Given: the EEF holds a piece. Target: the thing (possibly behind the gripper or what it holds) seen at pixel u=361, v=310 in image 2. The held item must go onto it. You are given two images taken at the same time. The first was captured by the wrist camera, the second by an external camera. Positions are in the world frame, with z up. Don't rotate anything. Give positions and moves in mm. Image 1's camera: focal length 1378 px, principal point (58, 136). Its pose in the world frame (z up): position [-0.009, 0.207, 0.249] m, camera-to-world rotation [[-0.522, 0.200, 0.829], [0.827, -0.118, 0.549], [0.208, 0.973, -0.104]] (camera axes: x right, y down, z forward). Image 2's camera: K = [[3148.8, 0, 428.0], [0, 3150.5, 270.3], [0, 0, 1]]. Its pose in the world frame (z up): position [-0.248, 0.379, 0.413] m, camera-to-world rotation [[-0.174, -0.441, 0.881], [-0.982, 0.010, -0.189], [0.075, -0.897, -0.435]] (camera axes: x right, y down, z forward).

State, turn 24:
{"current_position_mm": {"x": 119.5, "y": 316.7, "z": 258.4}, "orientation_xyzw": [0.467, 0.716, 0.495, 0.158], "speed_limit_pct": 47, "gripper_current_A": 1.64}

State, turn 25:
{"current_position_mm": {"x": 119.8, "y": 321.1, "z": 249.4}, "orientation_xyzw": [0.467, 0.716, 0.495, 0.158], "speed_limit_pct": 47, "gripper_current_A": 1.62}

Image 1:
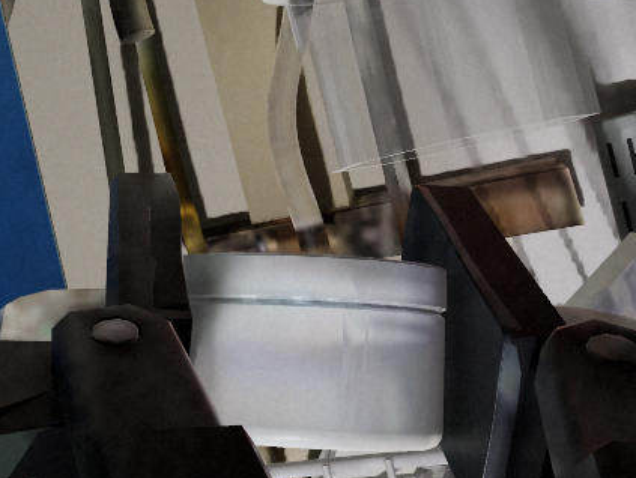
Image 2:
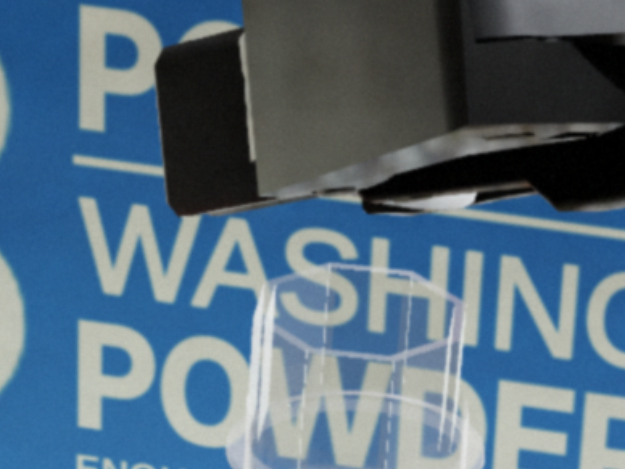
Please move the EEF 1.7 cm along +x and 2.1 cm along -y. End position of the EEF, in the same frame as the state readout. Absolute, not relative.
{"x": 136.8, "y": 300.1, "z": 249.4}

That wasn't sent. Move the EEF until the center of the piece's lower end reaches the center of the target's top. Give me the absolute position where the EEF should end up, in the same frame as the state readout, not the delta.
{"x": 96.0, "y": 323.2, "z": 240.5}

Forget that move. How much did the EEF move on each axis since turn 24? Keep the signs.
{"x": 0.3, "y": 4.4, "z": -9.0}

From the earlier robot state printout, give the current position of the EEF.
{"x": 119.8, "y": 321.1, "z": 249.4}
